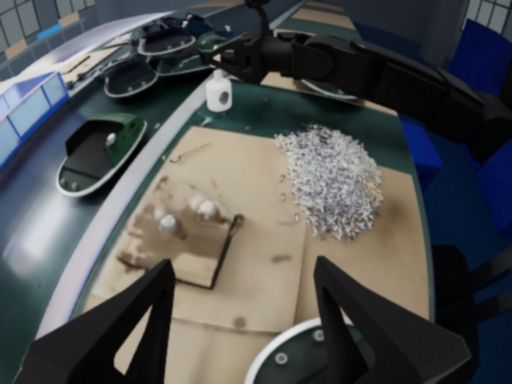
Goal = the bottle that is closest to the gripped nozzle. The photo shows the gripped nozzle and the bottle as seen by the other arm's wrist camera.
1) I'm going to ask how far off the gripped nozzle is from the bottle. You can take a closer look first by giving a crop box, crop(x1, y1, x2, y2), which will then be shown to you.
crop(160, 10, 260, 110)
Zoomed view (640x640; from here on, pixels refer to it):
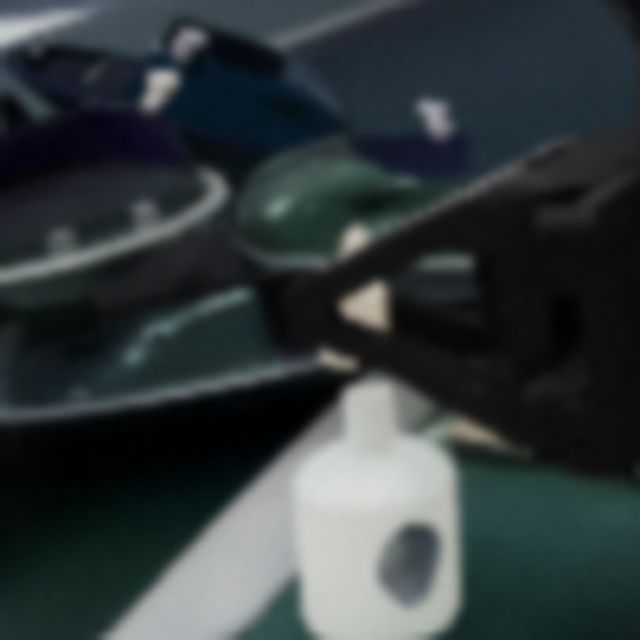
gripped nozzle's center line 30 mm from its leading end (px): [351, 252]
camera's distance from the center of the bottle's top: 42.1 cm
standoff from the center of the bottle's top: 11.7 mm
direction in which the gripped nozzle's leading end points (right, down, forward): [-0.06, 0.59, 0.80]
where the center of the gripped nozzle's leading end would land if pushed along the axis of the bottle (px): [357, 394]
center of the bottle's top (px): [367, 392]
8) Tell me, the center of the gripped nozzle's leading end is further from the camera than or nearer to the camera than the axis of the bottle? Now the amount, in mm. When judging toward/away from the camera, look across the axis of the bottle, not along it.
Hard to tell from this view: somewhere between 8.0 mm nearer and 12.0 mm further. A closer look or another angle would help.
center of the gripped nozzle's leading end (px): [354, 355]
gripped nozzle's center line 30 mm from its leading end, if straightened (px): [346, 251]
